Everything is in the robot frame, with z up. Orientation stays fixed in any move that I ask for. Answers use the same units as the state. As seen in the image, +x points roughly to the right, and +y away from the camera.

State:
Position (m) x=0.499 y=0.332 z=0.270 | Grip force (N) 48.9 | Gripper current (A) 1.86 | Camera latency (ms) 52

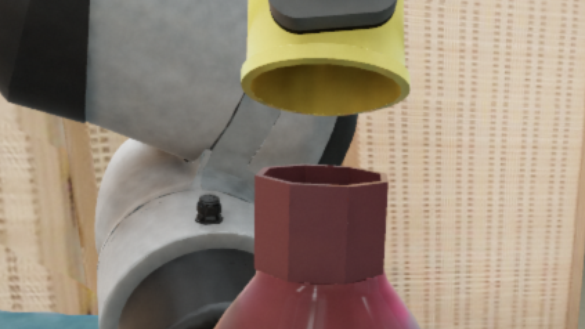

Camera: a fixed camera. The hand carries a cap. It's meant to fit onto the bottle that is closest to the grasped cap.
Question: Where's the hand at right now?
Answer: x=0.499 y=0.332 z=0.270
